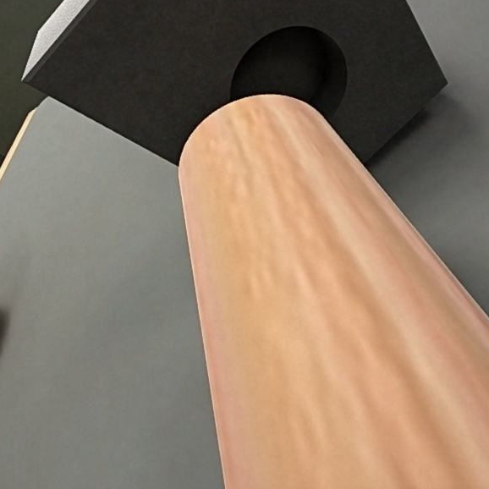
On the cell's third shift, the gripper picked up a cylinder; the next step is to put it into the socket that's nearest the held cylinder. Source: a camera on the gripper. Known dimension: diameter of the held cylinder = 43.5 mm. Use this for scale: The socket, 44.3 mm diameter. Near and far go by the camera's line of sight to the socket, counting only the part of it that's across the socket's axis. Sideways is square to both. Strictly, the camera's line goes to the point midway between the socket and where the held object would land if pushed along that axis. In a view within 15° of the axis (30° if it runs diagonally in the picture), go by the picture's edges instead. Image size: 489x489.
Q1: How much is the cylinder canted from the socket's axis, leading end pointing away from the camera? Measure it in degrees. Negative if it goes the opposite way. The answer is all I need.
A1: 3
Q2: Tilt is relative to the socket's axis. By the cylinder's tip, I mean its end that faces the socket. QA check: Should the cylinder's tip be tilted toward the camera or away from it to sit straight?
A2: The tip should be tilted 3° toward the camera.
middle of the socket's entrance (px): [292, 90]
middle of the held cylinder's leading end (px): [261, 166]
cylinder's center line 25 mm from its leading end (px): [290, 229]
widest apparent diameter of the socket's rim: 128 px
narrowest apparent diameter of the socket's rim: 107 px
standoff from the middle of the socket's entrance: 31 mm
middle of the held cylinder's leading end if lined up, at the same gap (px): [334, 136]
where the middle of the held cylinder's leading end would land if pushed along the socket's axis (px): [231, 114]
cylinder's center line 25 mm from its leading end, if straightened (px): [297, 228]
